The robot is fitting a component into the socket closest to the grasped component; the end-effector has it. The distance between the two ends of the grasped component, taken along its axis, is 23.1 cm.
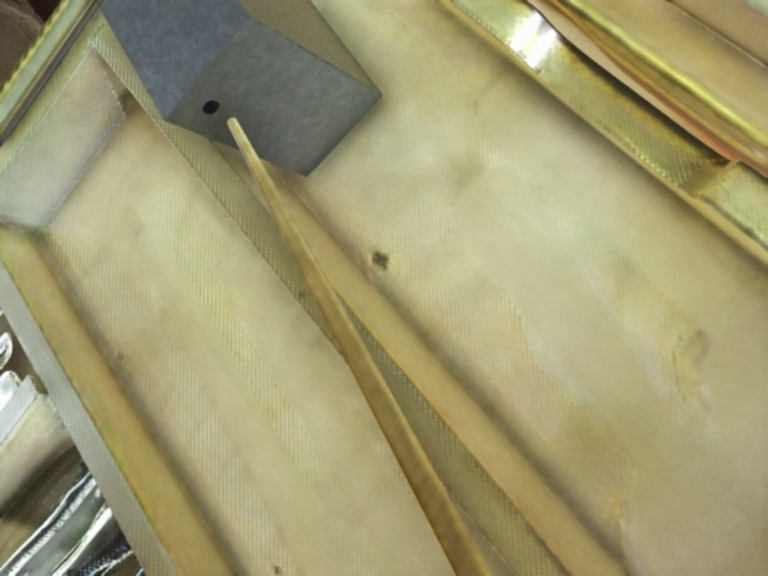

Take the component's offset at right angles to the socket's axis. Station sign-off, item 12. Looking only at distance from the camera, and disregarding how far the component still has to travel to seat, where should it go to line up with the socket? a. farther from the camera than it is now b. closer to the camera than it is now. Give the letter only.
a
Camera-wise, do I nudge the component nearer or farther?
farther
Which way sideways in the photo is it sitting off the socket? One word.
right
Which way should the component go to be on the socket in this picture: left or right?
left
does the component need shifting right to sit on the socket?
no
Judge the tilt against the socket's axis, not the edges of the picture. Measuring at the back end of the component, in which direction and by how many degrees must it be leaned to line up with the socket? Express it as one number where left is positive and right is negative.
-3°
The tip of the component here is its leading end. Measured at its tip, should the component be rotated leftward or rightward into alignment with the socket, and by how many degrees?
Leftward, 3°
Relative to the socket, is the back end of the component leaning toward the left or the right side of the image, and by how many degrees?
Toward the left side, 3 degrees
